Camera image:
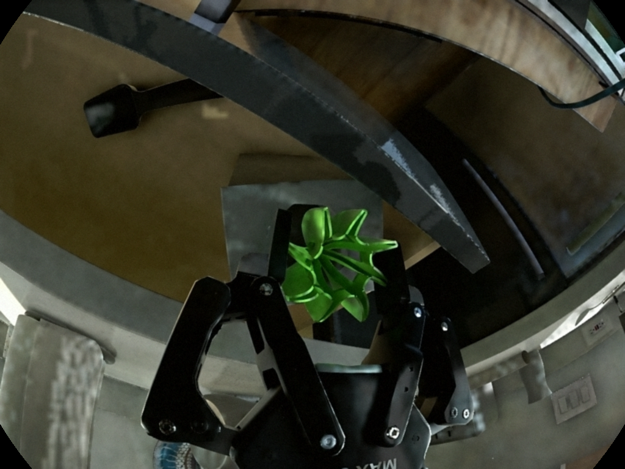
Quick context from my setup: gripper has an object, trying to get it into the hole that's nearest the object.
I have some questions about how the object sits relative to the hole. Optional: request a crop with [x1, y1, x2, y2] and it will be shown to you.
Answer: [220, 190, 380, 350]
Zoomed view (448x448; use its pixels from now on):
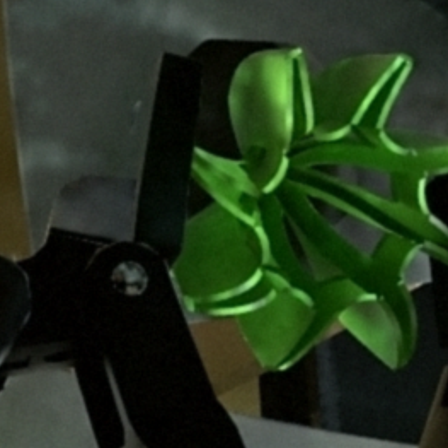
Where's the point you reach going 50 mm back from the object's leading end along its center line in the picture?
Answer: (353, 225)
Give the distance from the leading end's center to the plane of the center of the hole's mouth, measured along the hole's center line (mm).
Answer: 5 mm
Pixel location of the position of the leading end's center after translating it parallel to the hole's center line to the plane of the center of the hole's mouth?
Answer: (257, 166)
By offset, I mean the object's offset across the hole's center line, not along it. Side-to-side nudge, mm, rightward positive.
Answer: -2 mm
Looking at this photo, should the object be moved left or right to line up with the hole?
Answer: It should be moved left.
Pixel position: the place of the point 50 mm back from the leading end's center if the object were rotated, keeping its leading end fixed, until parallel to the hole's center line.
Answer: (338, 239)
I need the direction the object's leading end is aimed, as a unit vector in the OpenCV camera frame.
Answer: [-0.30, -0.12, 0.95]
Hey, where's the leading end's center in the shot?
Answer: (262, 171)
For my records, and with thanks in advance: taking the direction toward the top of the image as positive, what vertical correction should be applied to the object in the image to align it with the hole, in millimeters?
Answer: +2 mm
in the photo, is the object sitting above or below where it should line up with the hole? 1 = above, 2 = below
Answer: 2
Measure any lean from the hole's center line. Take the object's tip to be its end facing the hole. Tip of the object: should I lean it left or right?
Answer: Right.
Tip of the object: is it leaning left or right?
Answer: Left.
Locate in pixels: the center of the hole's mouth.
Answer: (248, 160)
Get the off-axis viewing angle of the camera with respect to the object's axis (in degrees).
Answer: 20 degrees
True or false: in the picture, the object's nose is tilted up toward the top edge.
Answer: False
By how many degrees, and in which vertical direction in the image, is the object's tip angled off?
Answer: 2° down
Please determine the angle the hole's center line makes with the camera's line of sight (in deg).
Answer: 18 degrees
